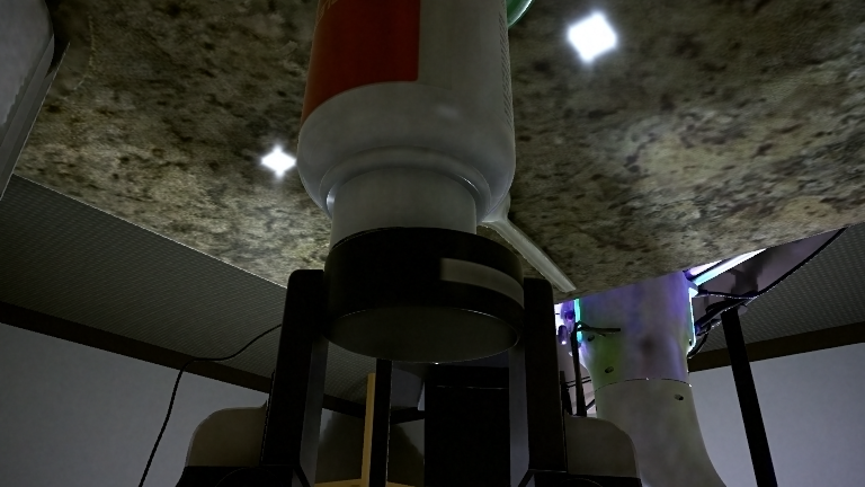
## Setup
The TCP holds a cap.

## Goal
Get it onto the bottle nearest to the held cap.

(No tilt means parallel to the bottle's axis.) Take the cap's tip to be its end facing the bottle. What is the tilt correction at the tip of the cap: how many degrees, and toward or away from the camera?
3.3° away from the camera
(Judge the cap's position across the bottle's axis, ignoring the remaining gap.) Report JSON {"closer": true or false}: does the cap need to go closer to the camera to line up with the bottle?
{"closer": false}
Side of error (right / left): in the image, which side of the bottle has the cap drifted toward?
Right
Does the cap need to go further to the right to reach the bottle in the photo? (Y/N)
N
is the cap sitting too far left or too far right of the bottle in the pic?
too far right
